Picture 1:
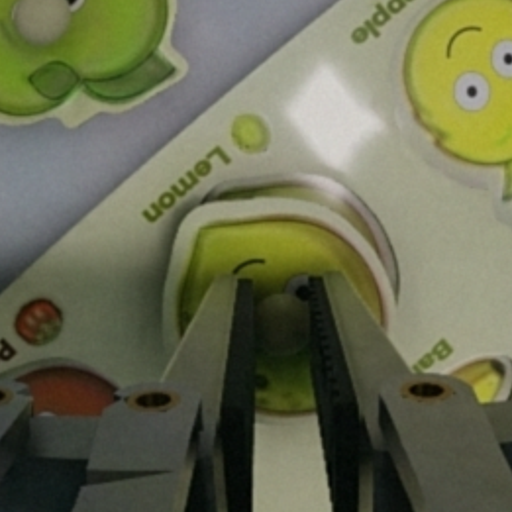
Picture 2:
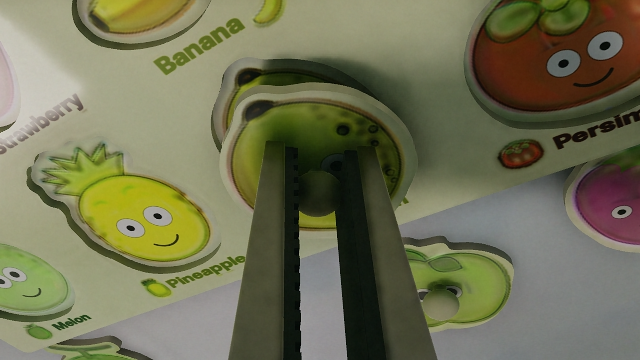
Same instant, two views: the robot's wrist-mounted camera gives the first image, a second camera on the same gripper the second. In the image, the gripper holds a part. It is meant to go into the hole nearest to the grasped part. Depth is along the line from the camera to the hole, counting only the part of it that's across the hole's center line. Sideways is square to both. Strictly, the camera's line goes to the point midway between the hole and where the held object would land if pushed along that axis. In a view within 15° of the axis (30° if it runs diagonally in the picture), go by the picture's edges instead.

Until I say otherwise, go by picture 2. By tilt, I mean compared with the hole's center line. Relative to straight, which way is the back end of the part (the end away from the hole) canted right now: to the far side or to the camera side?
Camera side
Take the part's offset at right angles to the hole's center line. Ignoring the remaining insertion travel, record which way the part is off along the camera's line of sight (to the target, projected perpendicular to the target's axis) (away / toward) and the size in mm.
Toward, 3 mm
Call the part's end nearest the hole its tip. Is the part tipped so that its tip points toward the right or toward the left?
Its tip points toward the left.
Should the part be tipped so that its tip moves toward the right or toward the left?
Its tip should move toward the right.
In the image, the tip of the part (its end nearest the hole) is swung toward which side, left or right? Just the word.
left
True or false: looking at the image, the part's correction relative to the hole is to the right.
False
